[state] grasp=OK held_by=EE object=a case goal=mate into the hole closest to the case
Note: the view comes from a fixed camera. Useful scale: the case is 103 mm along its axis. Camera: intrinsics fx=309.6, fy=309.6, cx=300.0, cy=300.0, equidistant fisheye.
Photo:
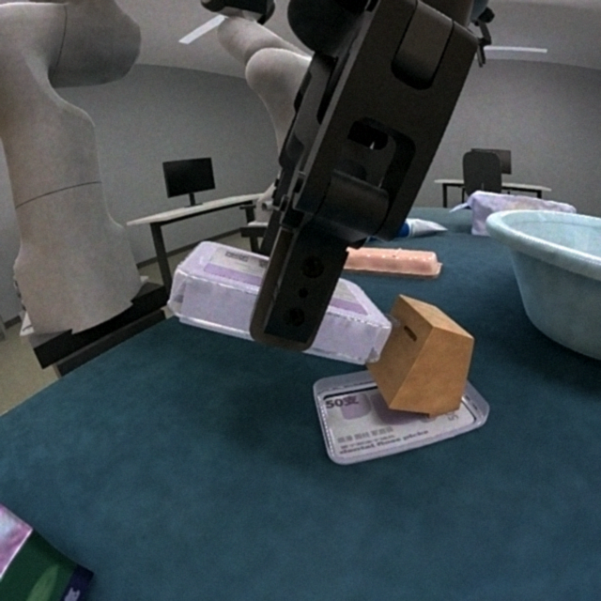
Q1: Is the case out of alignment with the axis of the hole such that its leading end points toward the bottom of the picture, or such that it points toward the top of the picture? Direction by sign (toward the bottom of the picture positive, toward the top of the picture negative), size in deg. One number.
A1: -0.7
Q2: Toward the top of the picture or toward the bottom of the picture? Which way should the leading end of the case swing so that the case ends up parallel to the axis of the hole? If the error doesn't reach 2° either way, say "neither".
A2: neither
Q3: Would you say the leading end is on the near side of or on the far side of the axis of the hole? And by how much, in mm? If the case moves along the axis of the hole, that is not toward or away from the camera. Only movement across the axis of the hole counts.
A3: far side, 9.5 mm
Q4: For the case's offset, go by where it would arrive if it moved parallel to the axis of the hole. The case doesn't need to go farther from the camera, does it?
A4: No, it doesn't.
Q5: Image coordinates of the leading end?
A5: (398, 322)
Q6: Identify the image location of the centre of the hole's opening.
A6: (410, 333)
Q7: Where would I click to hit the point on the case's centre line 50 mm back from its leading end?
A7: (303, 296)
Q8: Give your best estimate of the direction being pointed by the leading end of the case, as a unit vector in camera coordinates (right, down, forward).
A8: [0.94, 0.25, 0.22]
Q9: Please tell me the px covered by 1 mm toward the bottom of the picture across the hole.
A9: 2.1
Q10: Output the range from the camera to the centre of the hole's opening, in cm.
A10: 14.8 cm
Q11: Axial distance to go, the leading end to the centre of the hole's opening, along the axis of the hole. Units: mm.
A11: 1.8 mm
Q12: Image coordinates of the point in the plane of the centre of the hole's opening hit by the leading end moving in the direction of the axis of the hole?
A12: (401, 323)
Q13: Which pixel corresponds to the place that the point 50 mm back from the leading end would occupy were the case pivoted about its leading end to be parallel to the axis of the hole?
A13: (303, 294)
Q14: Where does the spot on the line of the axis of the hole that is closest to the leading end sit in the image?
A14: (407, 332)
